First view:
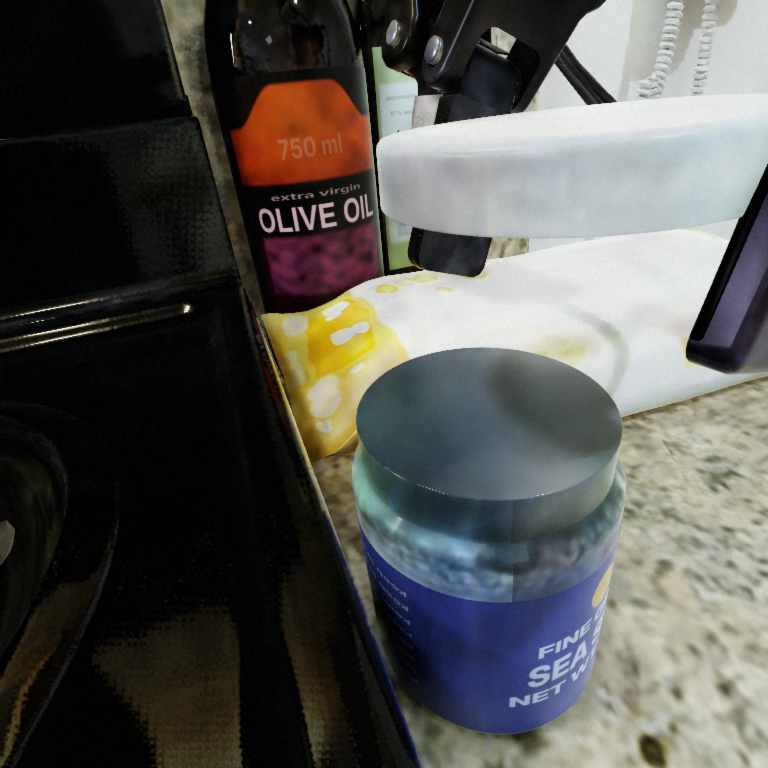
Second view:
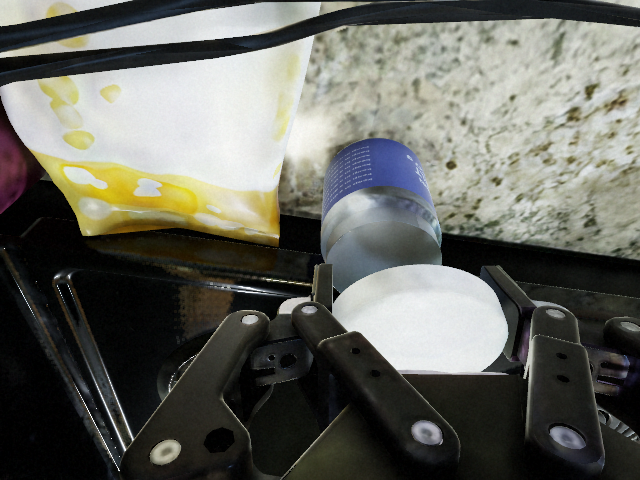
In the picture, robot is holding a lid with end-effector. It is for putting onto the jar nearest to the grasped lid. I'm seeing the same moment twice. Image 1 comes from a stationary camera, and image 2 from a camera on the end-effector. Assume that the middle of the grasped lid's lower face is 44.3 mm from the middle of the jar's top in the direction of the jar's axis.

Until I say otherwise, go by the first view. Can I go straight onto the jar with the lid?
No. Shift the lid 13.1 mm to the left and 5.2 mm nearer to the camera. Then push it straight on.
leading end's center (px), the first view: [561, 188]
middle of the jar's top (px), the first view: [482, 403]
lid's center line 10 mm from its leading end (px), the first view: [567, 125]
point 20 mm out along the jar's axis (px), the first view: [483, 323]
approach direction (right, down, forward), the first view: [0.09, 0.85, 0.51]
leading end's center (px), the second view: [411, 323]
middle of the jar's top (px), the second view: [383, 267]
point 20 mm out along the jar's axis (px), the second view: [387, 297]
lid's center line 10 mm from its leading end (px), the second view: [415, 345]
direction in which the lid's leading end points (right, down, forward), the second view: [0.03, -0.66, 0.75]
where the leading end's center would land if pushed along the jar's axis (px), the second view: [397, 248]
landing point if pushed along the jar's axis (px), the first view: [542, 395]

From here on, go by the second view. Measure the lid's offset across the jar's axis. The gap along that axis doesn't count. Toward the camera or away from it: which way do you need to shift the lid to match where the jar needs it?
Away
